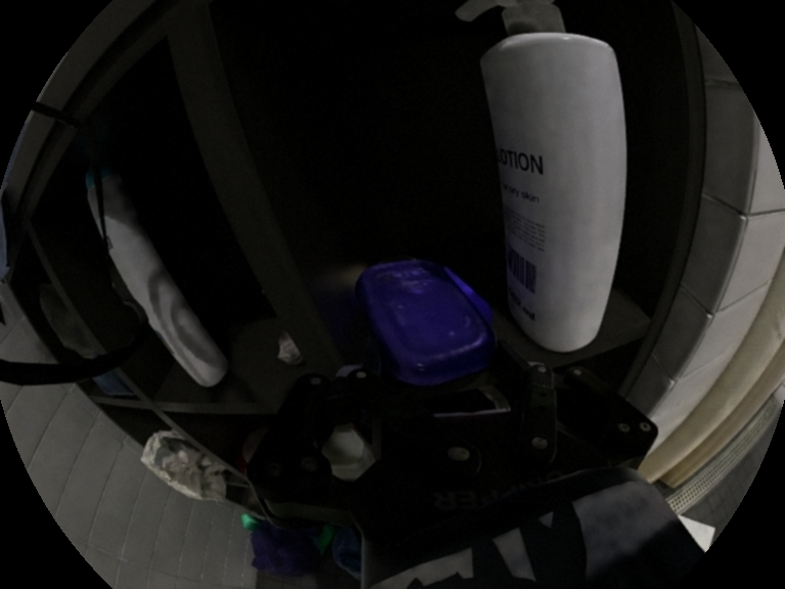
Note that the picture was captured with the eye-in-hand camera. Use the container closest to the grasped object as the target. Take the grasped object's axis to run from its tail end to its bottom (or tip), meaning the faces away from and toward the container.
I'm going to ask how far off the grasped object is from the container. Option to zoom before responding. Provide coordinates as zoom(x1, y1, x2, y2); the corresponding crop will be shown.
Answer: zoom(290, 230, 600, 540)
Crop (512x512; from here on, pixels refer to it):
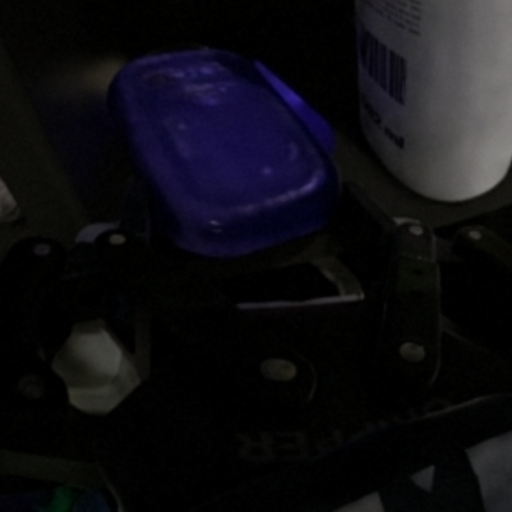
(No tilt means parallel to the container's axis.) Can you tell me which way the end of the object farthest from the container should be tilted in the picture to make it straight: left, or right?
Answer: Left
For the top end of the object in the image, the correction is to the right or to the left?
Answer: left
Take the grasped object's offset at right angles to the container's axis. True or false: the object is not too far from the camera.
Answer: True
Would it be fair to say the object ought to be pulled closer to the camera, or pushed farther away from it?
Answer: pushed
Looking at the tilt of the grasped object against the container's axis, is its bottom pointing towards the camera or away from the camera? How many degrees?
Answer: away, 3.5 degrees
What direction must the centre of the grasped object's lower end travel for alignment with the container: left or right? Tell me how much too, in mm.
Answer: right, 6.2 mm
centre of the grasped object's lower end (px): [214, 137]
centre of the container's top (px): [224, 116]
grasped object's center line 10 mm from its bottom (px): [217, 118]
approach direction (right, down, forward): [0.24, 0.80, 0.55]
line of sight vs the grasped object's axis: 49.2 degrees
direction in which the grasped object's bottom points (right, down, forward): [-0.03, 0.79, 0.61]
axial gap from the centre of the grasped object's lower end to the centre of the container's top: 14.5 mm
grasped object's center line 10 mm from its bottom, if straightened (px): [209, 117]
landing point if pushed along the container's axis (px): [220, 163]
